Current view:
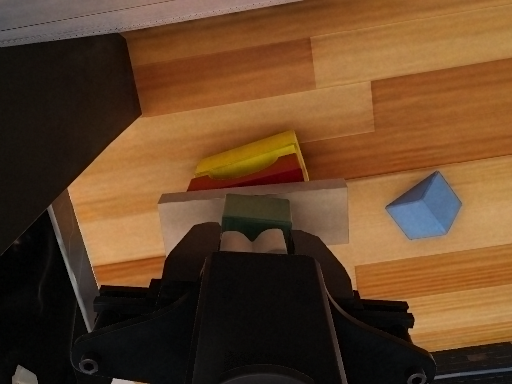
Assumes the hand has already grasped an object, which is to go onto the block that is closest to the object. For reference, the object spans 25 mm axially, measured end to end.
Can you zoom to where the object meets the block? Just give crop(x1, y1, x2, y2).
crop(180, 160, 320, 300)
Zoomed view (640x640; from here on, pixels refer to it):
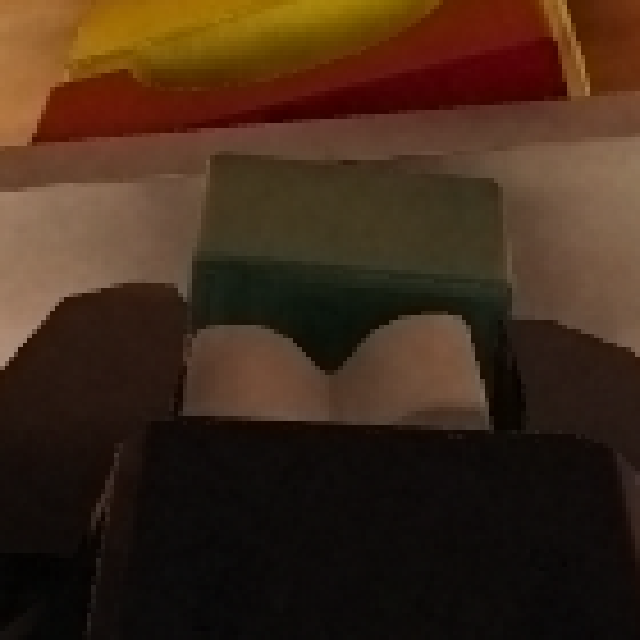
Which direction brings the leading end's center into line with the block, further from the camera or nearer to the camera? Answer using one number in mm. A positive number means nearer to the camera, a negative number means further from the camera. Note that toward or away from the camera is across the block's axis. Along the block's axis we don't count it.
-0.4
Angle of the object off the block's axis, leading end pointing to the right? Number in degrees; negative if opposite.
-0.8
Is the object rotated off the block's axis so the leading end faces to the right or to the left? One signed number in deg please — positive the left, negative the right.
0.8
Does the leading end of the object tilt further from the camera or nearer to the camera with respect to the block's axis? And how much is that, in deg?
Further, 7.9°
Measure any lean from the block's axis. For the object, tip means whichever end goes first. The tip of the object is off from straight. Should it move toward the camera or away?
toward
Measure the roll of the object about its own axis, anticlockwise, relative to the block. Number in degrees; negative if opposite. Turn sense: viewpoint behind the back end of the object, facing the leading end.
7.9
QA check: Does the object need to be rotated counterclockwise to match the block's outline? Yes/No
No
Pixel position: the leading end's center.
[333, 448]
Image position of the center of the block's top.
[335, 417]
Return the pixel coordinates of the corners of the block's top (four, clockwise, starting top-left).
[192, 255], [513, 289], [471, 570], [165, 540]
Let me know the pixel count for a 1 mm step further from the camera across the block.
9.9
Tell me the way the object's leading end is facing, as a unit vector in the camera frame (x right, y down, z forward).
[-0.02, -0.21, 0.98]
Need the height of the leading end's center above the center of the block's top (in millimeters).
6.8 mm
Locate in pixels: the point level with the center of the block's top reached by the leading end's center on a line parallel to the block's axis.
[334, 413]
